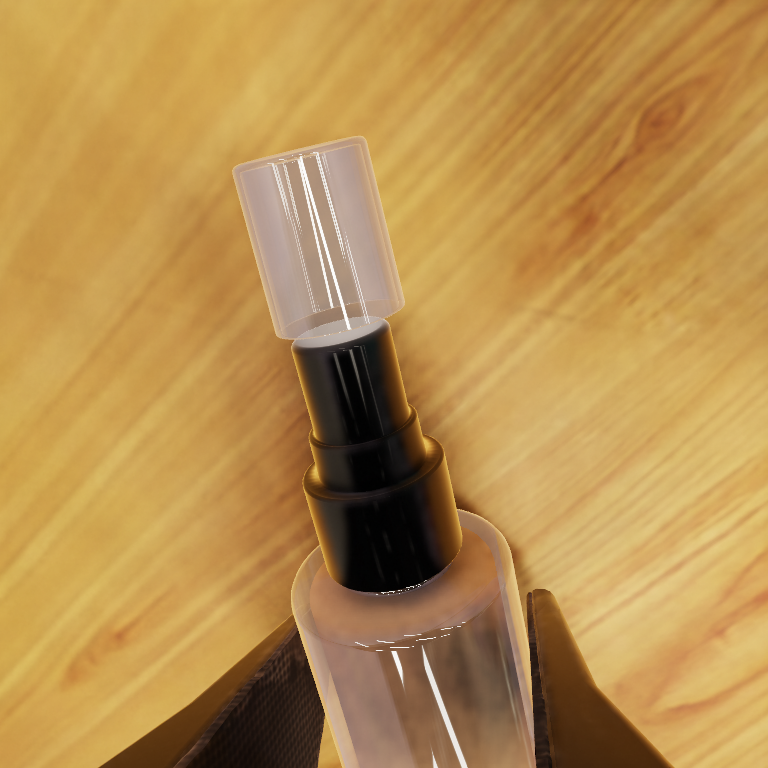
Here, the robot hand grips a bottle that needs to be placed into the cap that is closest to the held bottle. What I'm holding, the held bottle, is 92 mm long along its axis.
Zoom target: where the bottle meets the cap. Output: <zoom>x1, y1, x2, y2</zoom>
<zoom>100, 210, 530, 640</zoom>
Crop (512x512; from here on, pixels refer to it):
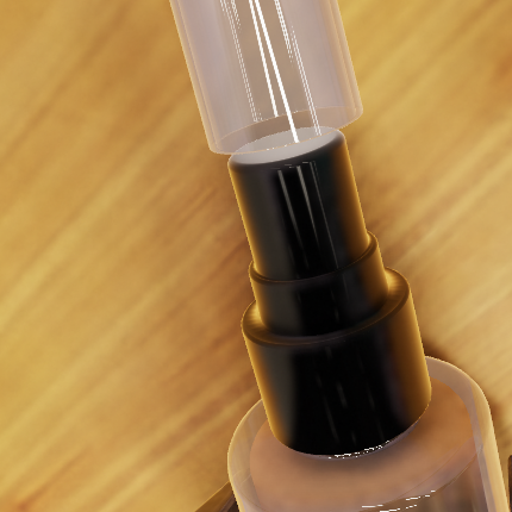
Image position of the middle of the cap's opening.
(286, 128)
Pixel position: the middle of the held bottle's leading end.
(284, 144)
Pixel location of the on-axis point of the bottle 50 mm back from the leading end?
(369, 478)
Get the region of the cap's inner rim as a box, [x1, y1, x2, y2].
[216, 107, 355, 152]
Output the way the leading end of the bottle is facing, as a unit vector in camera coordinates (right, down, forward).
[-0.22, -0.92, -0.33]
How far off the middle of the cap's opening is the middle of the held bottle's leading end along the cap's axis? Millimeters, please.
1.4 mm
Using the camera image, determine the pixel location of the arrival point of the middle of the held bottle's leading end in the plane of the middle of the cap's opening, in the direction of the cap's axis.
(281, 133)
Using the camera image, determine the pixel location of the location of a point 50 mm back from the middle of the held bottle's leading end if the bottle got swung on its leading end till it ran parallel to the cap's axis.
(372, 485)
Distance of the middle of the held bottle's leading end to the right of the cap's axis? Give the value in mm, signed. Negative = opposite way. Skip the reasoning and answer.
-0.7
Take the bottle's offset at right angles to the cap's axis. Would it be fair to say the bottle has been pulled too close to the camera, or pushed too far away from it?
pulled
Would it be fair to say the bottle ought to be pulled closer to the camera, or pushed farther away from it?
pushed
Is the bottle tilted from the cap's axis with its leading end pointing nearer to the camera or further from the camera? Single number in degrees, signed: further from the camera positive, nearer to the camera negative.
-2
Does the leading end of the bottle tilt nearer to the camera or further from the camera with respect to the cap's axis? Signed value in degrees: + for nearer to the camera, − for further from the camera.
2
